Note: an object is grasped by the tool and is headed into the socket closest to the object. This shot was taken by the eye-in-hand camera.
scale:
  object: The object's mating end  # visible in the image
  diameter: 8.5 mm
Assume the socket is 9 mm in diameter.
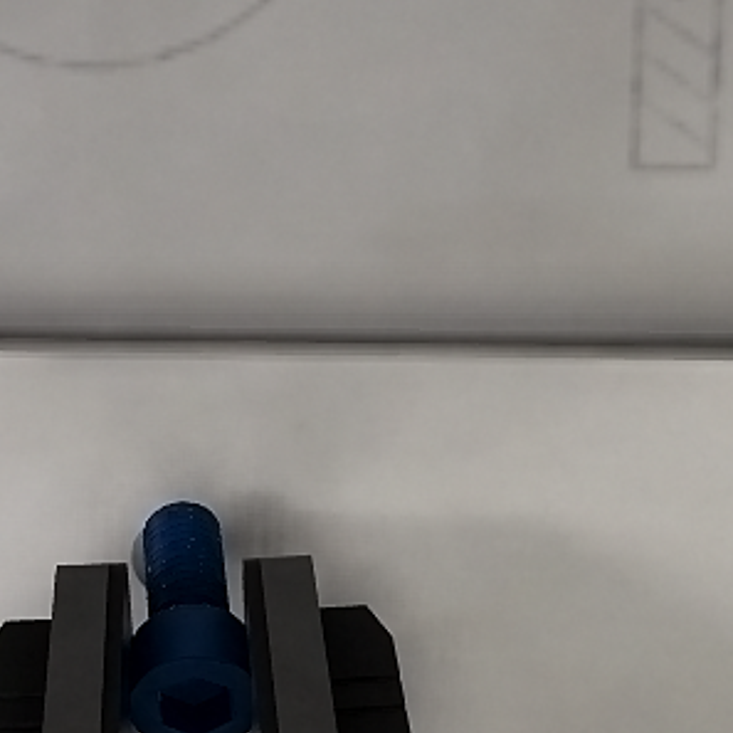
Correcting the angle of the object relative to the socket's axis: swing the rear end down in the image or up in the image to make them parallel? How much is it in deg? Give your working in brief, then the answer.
Leading end at (181, 530)
20 mm back along its center line: (190, 649)
If it were straight, that would be at (142, 568)
The difference has a component of 86.0 px down in the image
At about 9.96 px/mm, that's 86.0 / 9.96 = 8.6 mm
Its rear end leans asin(8.6 / 20) = 25° that way, so its leading end points up in the image
Answer: 25° up

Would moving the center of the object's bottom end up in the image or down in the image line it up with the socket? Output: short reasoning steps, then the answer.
Leading end at (181, 530), socket at (172, 557)
Gap along the axis ≈ 6.6 mm
Pushed straight in, it lands at (192, 518)
Its miss has a component of 39.4 px up in the image
Scale that way ≈ 8.88 px/mm
Offset = 39.4 / 8.88 = 4.4 mm
Answer: Down

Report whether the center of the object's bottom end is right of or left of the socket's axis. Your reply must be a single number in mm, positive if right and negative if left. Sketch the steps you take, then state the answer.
Leading end at (181, 530), socket at (172, 557)
Gap along the axis ≈ 6.6 mm
Pushed straight in, it lands at (192, 518)
Its miss has a component of 20.9 px right
Scale that way ≈ 8.91 px/mm
Offset = 20.9 / 8.91 = 2.3 mm
Answer: +2.3

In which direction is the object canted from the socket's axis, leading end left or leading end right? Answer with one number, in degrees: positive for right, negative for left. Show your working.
Leading end at (181, 530)
20 mm back along its center line: (190, 649)
If it were straight, that would be at (142, 568)
The difference has a component of 41.8 px right
At about 10.05 px/mm, that's 41.8 / 10.05 = 4.2 mm
Its rear end leans asin(4.2 / 20) = 12° that way, so its leading end points left
Answer: -12
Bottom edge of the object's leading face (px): (181, 561)
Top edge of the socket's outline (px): (171, 517)
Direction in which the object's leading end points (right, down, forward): [-0.10, -0.60, 0.80]
